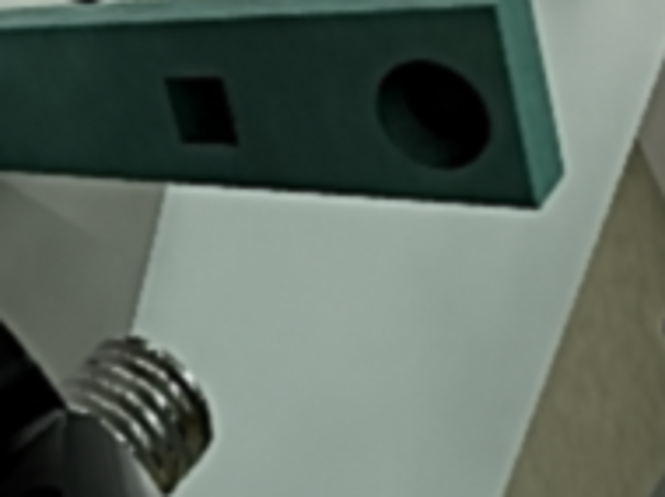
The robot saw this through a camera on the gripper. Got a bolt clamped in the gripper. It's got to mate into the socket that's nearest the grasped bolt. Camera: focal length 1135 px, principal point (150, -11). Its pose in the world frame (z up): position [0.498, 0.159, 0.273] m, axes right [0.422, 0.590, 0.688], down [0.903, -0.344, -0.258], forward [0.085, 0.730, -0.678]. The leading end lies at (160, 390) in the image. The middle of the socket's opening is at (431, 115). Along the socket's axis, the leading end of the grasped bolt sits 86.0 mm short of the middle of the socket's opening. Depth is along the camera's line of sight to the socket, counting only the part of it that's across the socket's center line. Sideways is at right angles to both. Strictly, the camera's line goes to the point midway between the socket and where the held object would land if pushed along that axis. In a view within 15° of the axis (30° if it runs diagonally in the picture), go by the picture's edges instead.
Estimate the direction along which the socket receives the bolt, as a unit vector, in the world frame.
[0.00, 1.00, 0.00]
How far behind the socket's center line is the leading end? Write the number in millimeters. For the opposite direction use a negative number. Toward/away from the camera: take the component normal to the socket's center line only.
-0.1
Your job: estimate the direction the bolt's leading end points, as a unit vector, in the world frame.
[-0.06, 1.00, 0.07]
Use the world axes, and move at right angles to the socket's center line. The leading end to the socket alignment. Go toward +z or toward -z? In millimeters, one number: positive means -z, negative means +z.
-0.1
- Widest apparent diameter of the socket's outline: 124 px
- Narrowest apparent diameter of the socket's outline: 97 px
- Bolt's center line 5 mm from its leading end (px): (137, 416)
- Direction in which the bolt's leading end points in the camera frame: [0.61, -0.41, 0.68]
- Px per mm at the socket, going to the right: 5.5
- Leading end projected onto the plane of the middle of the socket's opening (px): (429, 113)
